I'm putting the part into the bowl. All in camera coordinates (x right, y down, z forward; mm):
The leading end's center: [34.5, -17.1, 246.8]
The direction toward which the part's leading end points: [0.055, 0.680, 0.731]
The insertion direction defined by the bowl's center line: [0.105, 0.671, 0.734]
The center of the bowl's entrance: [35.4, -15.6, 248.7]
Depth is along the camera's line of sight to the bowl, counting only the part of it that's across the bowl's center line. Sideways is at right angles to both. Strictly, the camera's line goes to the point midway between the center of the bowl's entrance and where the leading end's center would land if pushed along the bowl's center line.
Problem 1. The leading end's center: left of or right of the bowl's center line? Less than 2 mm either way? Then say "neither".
neither
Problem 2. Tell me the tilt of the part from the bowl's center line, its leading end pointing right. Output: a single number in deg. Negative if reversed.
-3
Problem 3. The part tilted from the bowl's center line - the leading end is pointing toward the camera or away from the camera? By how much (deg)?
Toward, 1°
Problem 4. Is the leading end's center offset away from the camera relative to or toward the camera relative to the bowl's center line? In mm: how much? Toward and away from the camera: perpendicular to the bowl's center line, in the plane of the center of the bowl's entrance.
0 mm
